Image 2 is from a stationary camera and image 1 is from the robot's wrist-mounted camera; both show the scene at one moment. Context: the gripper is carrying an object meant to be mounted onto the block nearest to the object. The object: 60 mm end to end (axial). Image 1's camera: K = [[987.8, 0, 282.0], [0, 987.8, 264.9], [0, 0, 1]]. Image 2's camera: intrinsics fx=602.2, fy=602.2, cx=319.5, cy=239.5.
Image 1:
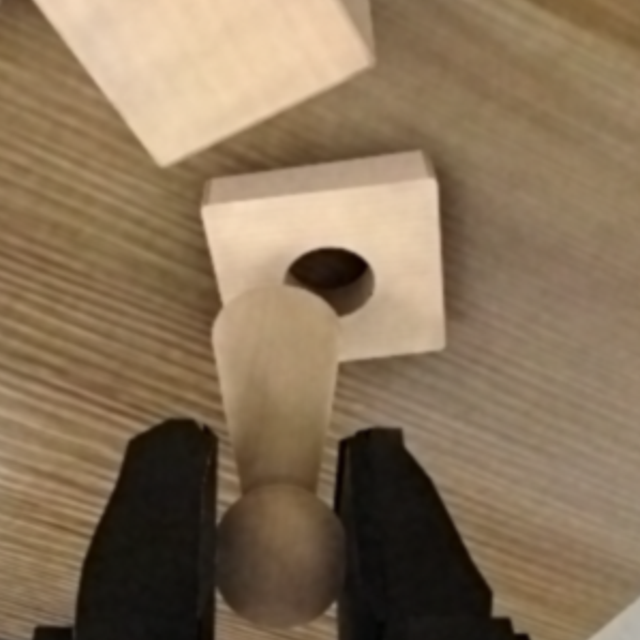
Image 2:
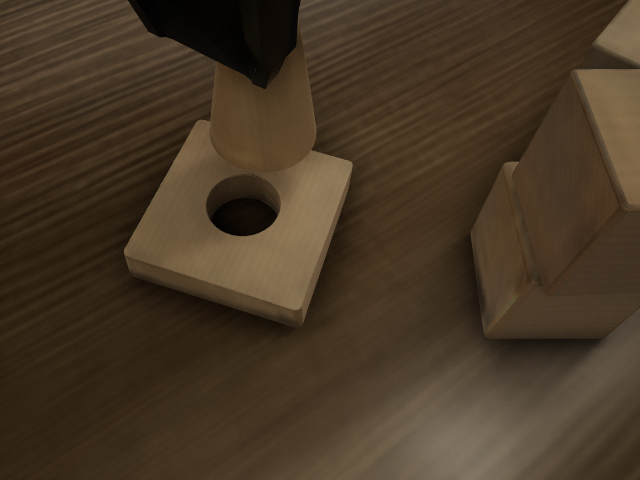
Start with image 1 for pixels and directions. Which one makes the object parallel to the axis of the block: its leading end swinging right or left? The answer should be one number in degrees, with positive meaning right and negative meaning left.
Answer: 1
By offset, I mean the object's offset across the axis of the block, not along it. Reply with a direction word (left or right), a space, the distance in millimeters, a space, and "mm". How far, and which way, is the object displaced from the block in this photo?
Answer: left 11 mm
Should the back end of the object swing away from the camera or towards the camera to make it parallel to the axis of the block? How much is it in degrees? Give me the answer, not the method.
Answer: 0 degrees
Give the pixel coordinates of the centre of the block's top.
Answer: (330, 282)
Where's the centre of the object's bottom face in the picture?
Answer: (277, 335)
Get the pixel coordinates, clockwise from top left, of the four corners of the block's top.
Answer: (198, 205), (437, 176), (448, 351), (238, 373)
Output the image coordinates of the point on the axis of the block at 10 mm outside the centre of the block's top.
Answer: (332, 313)
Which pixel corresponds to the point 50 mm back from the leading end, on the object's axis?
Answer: (279, 555)
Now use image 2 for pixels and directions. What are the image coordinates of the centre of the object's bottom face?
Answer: (263, 131)
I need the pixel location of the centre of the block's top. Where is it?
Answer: (244, 205)
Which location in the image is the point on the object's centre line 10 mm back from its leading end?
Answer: (262, 100)
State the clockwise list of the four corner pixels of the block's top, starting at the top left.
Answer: (198, 117), (354, 161), (300, 312), (118, 255)
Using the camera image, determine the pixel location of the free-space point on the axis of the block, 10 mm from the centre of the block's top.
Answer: (242, 180)
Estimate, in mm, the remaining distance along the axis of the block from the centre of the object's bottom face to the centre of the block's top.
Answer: 16 mm
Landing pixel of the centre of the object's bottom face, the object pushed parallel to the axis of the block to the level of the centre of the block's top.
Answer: (264, 175)
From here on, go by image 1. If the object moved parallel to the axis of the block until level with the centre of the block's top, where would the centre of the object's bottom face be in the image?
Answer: (278, 282)
